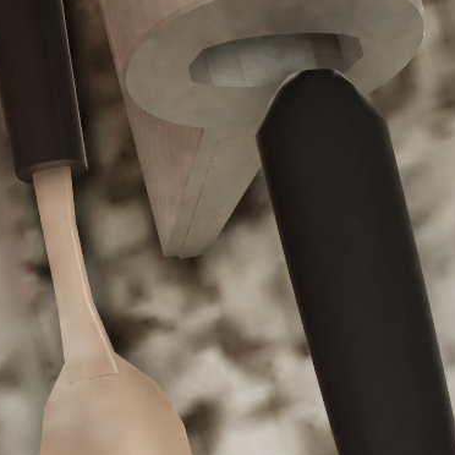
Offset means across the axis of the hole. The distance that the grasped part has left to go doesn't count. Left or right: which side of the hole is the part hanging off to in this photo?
right
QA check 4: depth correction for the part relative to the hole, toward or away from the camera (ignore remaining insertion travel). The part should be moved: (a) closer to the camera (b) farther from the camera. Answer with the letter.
a
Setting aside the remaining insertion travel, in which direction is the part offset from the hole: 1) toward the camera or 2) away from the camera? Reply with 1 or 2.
2
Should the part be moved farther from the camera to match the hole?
No
